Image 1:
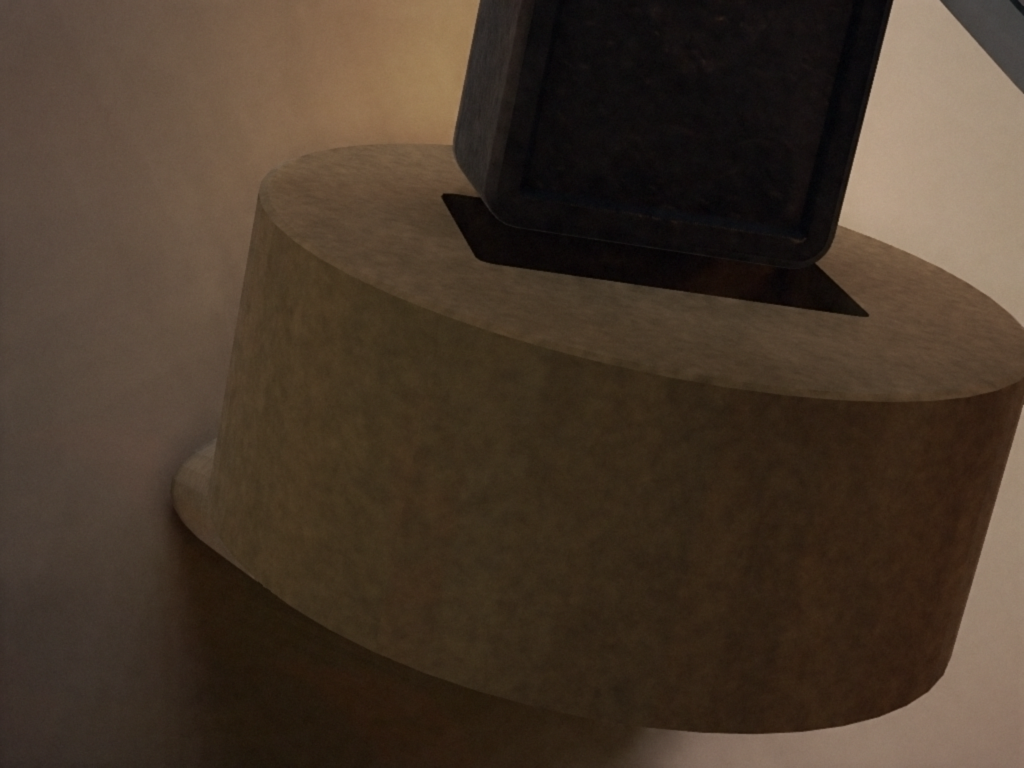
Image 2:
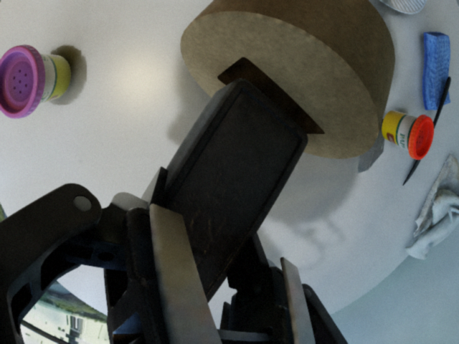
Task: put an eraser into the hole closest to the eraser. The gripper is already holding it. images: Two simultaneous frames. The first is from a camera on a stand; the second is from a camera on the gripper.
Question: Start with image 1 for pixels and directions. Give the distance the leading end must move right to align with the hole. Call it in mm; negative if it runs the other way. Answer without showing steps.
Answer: 3.3
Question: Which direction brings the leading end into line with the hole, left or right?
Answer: Right
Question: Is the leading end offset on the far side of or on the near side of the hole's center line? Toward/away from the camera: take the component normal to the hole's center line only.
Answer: Far side
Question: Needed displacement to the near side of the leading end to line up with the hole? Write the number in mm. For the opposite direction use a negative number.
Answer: 4.5
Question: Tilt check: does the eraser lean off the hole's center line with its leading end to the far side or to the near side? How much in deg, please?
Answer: 1 deg to the near side
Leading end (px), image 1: x=631, y=223
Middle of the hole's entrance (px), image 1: x=648, y=252
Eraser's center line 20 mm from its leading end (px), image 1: x=662, y=85
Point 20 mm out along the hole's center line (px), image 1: x=680, y=114
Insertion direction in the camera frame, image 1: [-0.20, 0.93, 0.31]
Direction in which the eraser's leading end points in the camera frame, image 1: [-0.20, 0.94, 0.29]
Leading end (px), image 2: x=264, y=109
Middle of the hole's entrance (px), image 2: x=269, y=102
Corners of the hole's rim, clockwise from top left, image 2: x=215, y=77, x=243, y=55, x=326, y=134, x=285, y=133
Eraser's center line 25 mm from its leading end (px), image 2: x=240, y=148
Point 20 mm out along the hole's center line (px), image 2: x=250, y=134
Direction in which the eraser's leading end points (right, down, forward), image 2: [0.52, -0.85, 0.05]
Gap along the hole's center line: 2.5 mm
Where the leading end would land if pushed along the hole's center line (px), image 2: x=267, y=106
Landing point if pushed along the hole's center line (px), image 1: x=627, y=240
